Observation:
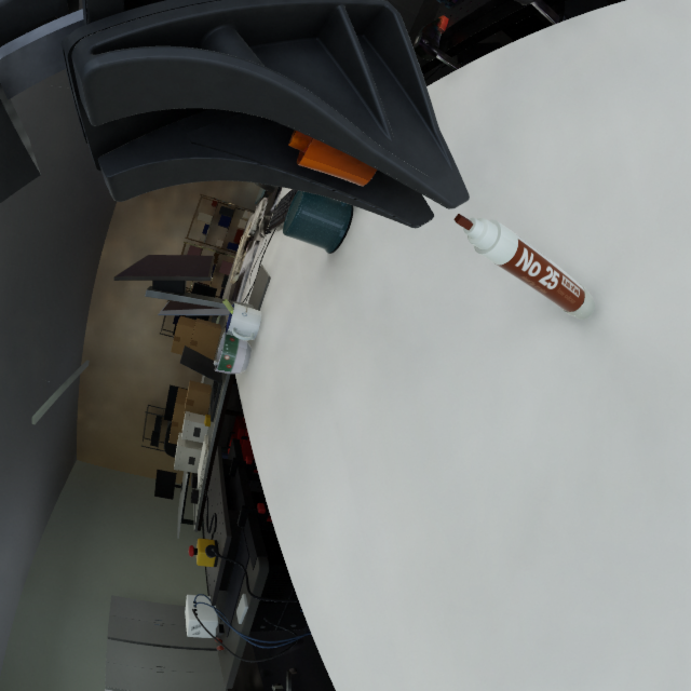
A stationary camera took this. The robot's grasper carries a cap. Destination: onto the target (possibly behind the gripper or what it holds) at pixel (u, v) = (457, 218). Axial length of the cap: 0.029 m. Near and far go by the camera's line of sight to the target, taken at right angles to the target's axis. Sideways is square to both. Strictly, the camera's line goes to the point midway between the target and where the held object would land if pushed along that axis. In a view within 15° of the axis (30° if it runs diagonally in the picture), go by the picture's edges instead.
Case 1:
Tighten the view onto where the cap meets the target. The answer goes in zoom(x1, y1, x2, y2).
zoom(300, 110, 520, 330)
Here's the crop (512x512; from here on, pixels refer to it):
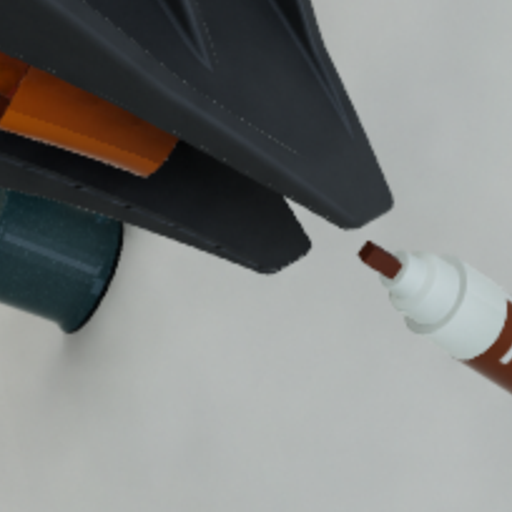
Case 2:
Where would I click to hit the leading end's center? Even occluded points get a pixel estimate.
[164, 132]
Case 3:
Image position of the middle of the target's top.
[365, 251]
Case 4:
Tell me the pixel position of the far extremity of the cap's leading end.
[150, 126]
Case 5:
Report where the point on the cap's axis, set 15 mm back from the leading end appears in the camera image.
[73, 90]
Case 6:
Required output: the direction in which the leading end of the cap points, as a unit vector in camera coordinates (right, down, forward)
[0.88, 0.24, 0.42]
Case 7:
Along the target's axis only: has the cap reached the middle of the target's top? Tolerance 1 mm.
no
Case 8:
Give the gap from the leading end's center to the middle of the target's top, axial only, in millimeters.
44
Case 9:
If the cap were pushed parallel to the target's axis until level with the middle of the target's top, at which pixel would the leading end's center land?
[379, 251]
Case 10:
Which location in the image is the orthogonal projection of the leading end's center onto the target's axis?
[153, 136]
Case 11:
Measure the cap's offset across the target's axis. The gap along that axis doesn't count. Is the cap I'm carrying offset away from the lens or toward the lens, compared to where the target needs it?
It's offset toward the lens.
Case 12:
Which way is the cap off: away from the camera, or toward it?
toward
